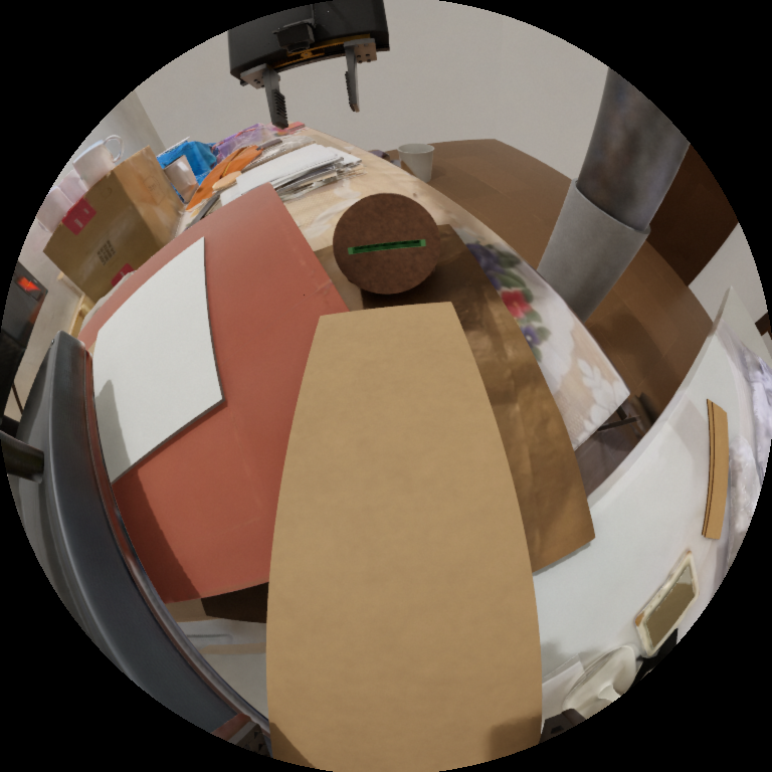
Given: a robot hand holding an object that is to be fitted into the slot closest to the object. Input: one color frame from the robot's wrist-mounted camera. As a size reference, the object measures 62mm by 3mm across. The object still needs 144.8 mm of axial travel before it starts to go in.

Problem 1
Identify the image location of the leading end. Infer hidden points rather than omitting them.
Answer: (385, 309)
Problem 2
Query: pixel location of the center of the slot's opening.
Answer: (386, 246)
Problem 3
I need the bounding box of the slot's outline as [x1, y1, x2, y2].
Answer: [352, 240, 421, 253]
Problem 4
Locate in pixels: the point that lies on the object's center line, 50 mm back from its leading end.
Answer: (388, 391)
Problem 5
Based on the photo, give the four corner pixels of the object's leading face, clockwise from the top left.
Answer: (319, 315), (451, 301), (451, 306), (321, 320)
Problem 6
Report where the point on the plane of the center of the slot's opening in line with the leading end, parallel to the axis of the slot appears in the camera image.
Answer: (386, 241)
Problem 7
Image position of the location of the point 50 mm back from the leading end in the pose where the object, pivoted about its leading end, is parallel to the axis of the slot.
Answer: (384, 383)
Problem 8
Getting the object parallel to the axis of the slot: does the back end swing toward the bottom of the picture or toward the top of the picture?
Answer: Up
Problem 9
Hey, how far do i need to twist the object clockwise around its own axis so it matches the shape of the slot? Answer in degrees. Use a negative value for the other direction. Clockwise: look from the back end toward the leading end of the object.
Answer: 0
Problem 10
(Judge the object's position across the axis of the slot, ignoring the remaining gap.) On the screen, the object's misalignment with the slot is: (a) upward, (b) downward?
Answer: (a) upward
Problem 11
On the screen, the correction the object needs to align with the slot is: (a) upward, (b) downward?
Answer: (b) downward
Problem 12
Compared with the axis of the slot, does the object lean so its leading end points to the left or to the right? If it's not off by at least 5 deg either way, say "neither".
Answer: neither
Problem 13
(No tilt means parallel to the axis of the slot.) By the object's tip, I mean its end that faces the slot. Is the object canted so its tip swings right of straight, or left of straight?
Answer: Left
